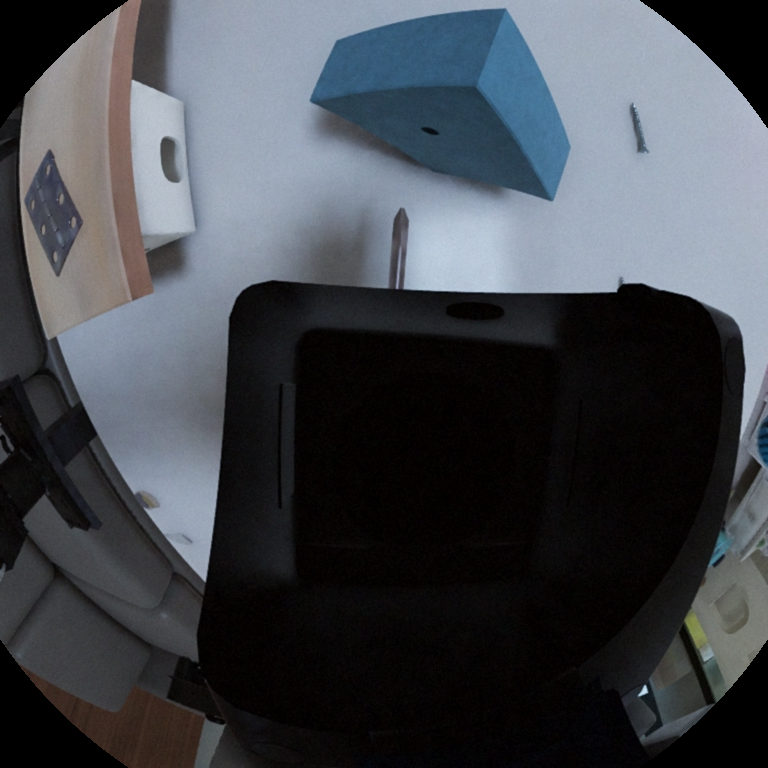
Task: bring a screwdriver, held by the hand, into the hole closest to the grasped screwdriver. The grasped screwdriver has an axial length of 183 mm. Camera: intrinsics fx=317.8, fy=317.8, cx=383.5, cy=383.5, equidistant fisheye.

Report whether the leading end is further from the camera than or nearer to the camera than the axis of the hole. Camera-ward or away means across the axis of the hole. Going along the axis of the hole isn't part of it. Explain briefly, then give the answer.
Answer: Leading end at (402, 207), hole at (430, 131)
Gap along the axis ≈ 27.3 mm
Pushed straight in, it lands at (429, 133)
Its miss has a component of 2.8 px further from the camera
Scale that way ≈ 1.0 px/mm
Offset = 2.8 / 1.0 = 2.8 mm
Answer: Further
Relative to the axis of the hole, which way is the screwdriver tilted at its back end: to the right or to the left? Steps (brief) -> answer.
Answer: Leading end at (402, 207)
20 mm back along its center line: (397, 268)
If it were straight, that would be at (382, 265)
The difference has a component of 14.7 px to the right
At about 3.14 px/mm, that's 14.7 / 3.14 = 4.7 mm
Its back end leans asin(4.7 / 20) = 14° that way, so its leading end points to the left
Answer: Right
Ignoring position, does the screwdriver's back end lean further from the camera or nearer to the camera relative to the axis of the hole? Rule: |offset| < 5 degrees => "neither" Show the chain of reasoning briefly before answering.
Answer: If it were straight, the screwdriver would be seen about 84° from end-on
It's seen about 77° from end-on
Its back end leans 84 - 77 = 7° nearer to the camera, so its leading end points further from the camera
Answer: Nearer
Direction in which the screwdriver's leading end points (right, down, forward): [0.07, -0.94, -0.32]
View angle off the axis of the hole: 70 degrees
